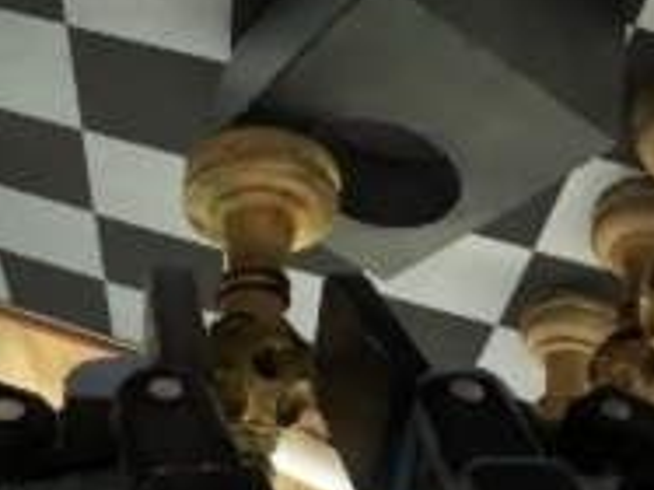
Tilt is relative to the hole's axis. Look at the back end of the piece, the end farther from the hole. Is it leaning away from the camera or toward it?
Toward it
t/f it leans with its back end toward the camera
true
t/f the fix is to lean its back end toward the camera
false
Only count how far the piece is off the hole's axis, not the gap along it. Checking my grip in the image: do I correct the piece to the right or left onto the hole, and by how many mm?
Right, 20 mm
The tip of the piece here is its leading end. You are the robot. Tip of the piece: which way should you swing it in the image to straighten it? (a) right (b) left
a
